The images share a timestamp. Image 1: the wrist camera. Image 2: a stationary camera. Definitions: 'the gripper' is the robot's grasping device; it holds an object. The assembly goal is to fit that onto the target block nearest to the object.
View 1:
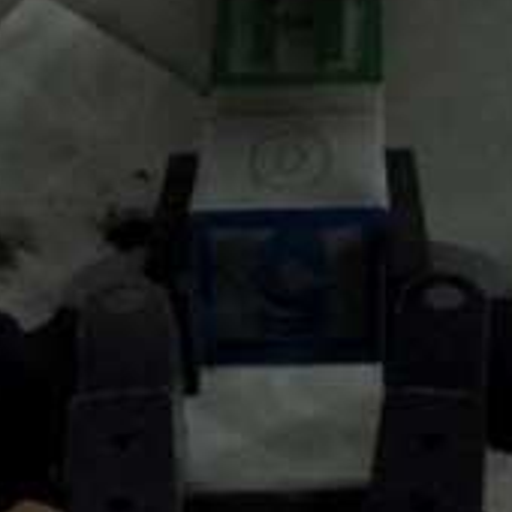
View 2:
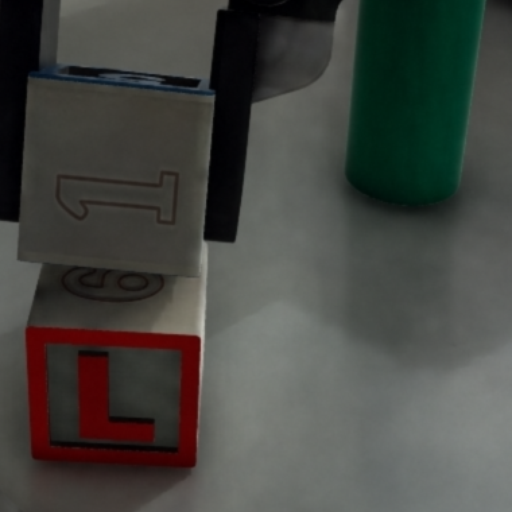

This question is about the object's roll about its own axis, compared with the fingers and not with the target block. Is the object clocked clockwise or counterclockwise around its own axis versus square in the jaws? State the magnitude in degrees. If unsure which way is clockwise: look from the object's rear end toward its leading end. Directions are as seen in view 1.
0°

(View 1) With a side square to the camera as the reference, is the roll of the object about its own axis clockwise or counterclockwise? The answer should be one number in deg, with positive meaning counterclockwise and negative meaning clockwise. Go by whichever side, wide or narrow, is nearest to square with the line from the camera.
4

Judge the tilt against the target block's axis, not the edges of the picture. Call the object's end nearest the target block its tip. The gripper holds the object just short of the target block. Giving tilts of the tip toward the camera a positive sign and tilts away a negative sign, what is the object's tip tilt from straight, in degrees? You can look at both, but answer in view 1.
-22°

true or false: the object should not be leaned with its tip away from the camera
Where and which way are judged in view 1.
true

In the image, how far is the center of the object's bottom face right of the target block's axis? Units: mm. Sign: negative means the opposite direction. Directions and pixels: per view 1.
-0.3

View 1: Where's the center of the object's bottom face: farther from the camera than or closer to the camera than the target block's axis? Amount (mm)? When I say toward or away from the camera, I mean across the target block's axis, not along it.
farther, 3.4 mm

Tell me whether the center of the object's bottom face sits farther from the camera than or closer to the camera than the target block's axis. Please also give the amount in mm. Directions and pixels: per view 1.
farther, 3.4 mm
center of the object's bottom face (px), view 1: [295, 191]
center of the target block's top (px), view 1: [300, 143]
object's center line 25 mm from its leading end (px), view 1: [292, 277]
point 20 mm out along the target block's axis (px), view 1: [295, 238]
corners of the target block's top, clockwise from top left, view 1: [206, 87], [383, 85], [383, 194], [226, 194]
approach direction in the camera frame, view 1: [0.08, -0.81, 0.59]
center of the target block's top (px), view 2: [121, 281]
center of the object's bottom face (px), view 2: [116, 252]
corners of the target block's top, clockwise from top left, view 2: [48, 231], [208, 239], [201, 335], [24, 326]
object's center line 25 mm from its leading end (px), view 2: [127, 104]
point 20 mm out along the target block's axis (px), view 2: [121, 181]
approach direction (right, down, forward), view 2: [-0.07, 0.83, 0.56]
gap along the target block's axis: 8.0 mm
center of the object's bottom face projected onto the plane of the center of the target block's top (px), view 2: [116, 291]
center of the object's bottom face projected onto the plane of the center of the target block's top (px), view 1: [297, 155]

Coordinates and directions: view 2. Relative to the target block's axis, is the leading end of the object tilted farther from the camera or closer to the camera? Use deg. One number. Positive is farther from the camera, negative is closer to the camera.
-22

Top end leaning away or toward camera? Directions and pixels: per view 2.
away

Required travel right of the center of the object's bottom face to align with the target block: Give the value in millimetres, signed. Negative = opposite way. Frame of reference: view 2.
0.9
